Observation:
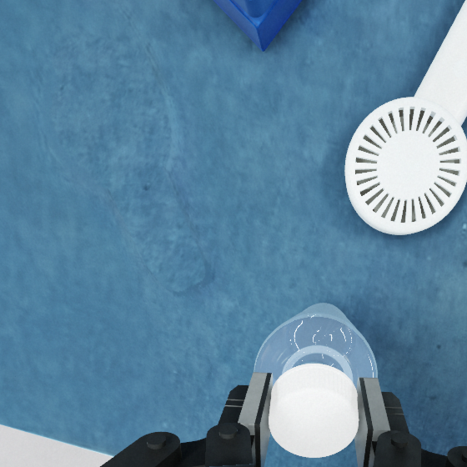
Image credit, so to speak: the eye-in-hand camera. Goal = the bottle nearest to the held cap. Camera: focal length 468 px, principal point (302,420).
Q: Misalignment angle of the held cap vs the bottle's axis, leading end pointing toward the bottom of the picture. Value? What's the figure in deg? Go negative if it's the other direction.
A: -24
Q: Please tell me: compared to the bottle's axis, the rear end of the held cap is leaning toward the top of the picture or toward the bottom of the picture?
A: Down
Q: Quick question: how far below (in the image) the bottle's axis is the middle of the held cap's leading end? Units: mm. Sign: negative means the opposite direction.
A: 0.5
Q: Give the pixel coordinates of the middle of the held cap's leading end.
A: (313,400)
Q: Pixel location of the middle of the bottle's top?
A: (316,382)
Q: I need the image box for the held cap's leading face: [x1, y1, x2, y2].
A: [270, 363, 357, 433]
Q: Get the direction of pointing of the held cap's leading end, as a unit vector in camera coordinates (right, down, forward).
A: [0.03, -0.63, 0.78]
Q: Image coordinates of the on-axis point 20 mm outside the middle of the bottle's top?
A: (315,391)
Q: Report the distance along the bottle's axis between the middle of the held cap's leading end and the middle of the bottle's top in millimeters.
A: Hard to tell when looking along the axis: about 29 to 50 mm. A side view would settle it.
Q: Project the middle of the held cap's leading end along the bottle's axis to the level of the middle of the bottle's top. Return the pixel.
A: (316,383)
